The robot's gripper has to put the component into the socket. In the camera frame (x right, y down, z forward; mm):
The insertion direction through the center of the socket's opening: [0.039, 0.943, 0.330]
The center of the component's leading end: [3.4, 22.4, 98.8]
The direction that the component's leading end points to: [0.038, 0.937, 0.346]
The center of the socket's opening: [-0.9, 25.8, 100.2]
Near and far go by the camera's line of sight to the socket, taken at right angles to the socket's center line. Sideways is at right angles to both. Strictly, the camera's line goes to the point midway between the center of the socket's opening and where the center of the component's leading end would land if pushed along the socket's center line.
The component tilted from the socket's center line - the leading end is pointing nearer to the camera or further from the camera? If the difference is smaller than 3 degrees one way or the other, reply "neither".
neither
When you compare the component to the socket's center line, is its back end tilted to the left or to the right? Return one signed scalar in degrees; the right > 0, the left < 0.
0
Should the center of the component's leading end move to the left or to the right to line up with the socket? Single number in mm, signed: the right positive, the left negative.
-4.4
